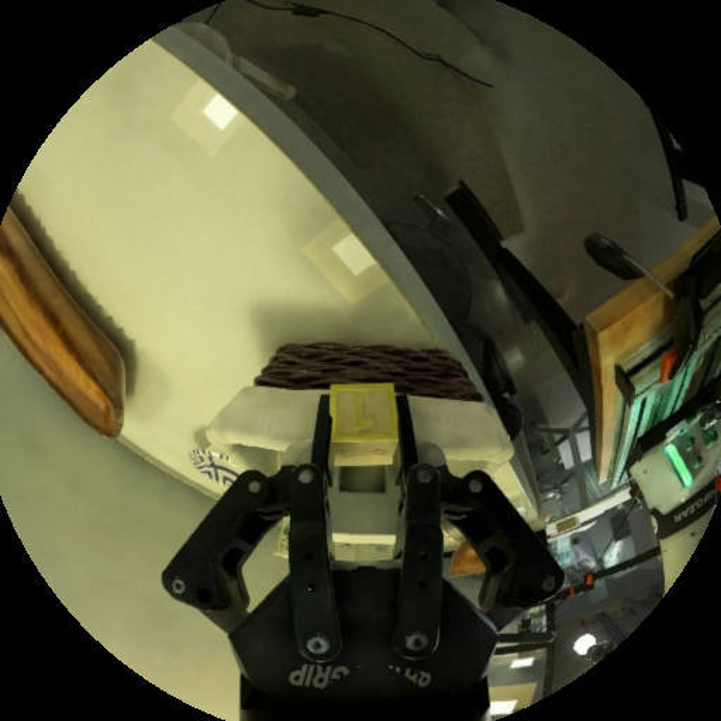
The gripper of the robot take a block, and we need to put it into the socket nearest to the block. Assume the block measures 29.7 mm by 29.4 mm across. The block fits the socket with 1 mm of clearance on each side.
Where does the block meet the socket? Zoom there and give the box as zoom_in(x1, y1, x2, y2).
zoom_in(280, 350, 450, 520)
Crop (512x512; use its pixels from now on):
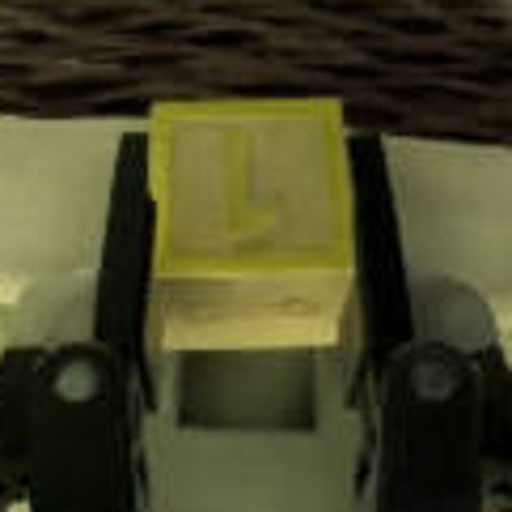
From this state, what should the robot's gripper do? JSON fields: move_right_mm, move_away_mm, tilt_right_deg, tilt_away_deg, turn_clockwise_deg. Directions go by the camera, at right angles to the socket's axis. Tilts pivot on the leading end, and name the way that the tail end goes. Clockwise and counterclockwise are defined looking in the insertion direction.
{"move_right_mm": 1.9, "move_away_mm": -1.8, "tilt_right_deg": 0, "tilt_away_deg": 5, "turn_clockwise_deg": 4}
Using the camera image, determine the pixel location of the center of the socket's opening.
(250, 360)
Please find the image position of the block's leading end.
(246, 270)
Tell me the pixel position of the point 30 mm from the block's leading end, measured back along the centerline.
(250, 181)
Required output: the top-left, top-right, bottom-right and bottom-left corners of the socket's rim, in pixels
(181, 292), (322, 297), (325, 432), (169, 426)
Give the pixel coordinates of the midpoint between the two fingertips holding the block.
(250, 172)
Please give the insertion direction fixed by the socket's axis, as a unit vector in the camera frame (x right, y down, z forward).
[-0.02, 0.74, 0.68]
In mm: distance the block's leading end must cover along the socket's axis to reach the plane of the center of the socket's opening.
35 mm
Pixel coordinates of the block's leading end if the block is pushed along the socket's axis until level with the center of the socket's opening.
(241, 352)
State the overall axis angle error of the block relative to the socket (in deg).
5 degrees
